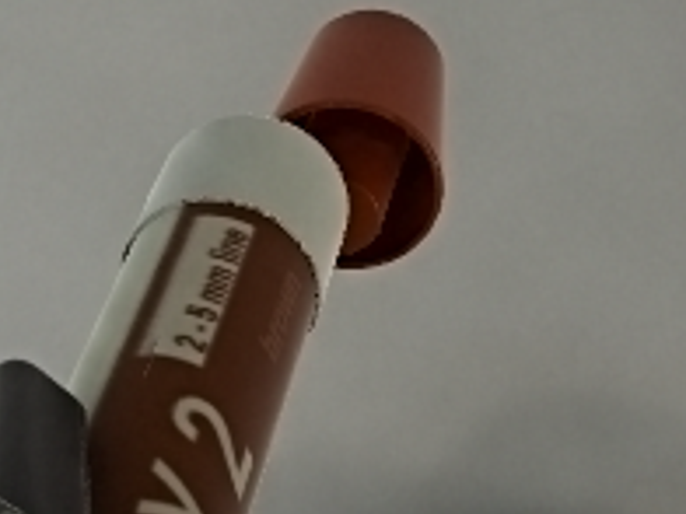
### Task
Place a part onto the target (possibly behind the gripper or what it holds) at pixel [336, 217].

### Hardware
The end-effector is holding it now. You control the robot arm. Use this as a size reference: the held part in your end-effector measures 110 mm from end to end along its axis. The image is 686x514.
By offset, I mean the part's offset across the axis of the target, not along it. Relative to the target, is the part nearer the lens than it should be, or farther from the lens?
Nearer
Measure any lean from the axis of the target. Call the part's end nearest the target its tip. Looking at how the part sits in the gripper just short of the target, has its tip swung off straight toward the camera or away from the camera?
Its tip has swung 2° away from the camera.
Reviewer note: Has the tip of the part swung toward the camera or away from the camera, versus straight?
The tip has swung 2° away from the camera.
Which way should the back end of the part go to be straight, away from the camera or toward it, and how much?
Away from the camera, 2 degrees.
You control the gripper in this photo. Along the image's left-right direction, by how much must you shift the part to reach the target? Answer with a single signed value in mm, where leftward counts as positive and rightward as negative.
-7.9 mm
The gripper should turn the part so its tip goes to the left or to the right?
So the tip goes to the left.
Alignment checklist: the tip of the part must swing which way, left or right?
left
